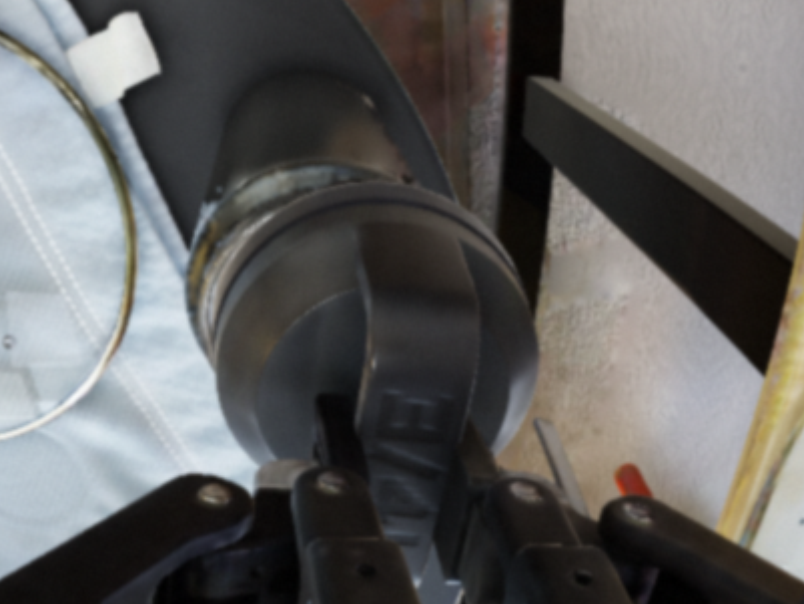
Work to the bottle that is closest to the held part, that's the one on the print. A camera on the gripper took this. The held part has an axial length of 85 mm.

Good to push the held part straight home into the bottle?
Not yet. Shift the held part 11.8 mm left and 10.2 mm farther from the camera. Then slide it straight in.
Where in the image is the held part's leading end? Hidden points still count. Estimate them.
(363, 295)
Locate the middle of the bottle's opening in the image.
(325, 322)
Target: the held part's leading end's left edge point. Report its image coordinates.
(243, 313)
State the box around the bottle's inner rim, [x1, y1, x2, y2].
[206, 208, 444, 422]
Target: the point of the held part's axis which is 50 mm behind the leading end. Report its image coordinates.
(381, 391)
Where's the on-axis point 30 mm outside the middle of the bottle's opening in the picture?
(331, 374)
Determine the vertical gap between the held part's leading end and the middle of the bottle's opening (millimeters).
7.4 mm
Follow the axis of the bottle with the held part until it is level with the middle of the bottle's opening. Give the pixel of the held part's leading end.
(361, 284)
